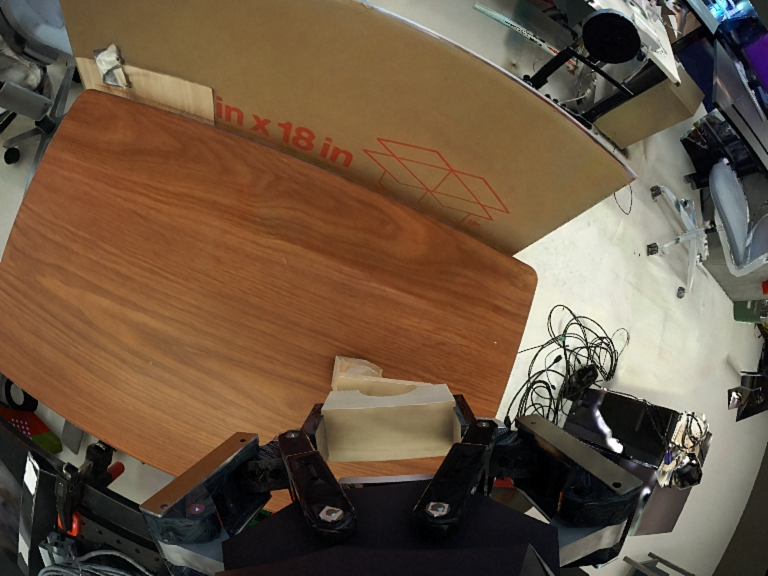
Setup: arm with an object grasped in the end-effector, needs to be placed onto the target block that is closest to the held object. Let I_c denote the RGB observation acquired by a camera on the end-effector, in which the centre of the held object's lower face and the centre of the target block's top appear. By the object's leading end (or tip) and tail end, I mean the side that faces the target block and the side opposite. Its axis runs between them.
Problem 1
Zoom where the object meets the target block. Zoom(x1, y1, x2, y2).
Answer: zoom(280, 300, 490, 510)
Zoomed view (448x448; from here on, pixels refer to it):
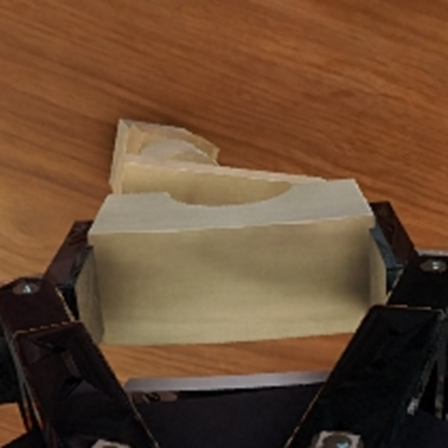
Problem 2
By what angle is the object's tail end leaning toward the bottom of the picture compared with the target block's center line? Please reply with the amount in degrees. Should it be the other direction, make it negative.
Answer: 5
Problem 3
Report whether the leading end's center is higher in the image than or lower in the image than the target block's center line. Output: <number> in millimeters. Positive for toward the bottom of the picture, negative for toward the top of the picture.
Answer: 0.1
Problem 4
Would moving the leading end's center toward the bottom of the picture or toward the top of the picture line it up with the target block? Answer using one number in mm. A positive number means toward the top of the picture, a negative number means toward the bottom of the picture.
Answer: 0.1
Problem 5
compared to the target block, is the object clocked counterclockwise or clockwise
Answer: counterclockwise
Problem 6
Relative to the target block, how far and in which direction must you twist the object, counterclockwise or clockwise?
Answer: Twist it 14° clockwise.
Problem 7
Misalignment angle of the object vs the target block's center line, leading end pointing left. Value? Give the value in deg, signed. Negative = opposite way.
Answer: -15
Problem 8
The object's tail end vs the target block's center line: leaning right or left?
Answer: left
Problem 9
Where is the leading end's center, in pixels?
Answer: (234, 240)
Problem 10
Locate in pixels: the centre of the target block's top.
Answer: (228, 227)
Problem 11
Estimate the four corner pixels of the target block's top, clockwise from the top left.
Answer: (124, 160), (342, 185), (323, 284), (107, 267)
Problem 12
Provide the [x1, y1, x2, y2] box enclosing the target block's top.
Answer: [107, 160, 342, 284]
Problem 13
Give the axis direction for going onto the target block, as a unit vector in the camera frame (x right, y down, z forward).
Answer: [-0.25, 0.06, 0.97]
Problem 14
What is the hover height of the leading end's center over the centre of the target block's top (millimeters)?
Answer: 11.6 mm
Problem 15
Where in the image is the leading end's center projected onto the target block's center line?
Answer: (240, 239)
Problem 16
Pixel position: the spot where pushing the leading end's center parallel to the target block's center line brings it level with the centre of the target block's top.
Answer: (222, 228)
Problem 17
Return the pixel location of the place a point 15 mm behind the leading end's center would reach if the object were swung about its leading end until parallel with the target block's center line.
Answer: (251, 257)
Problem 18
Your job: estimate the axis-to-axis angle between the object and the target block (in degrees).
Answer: 16°
